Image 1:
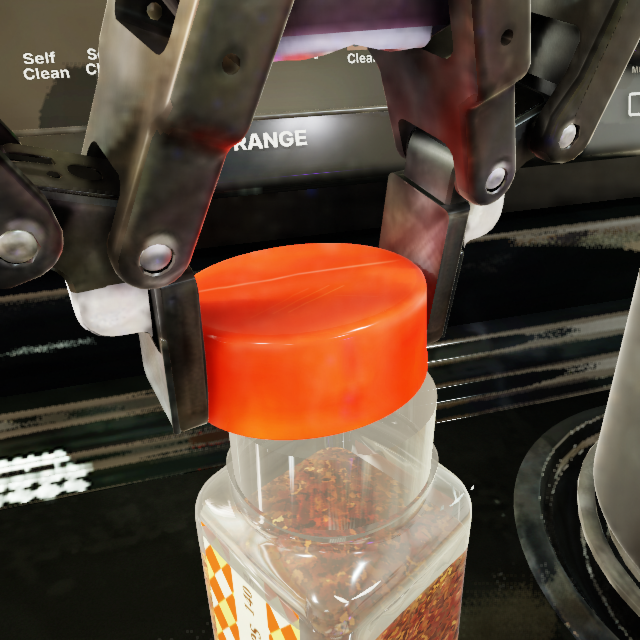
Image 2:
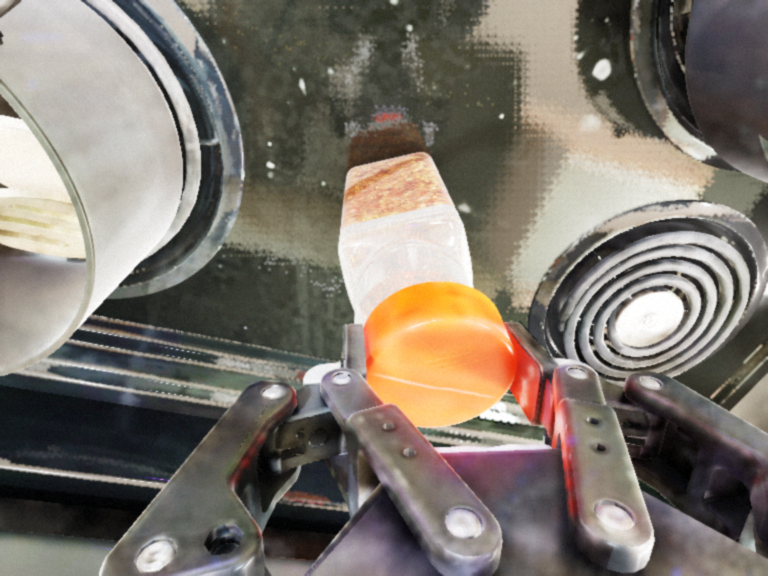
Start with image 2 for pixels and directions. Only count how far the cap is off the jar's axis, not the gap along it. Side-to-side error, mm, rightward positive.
4.7 mm

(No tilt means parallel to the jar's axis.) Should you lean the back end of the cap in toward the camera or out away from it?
toward

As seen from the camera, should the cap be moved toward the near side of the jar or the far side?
near

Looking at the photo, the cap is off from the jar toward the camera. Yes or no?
No
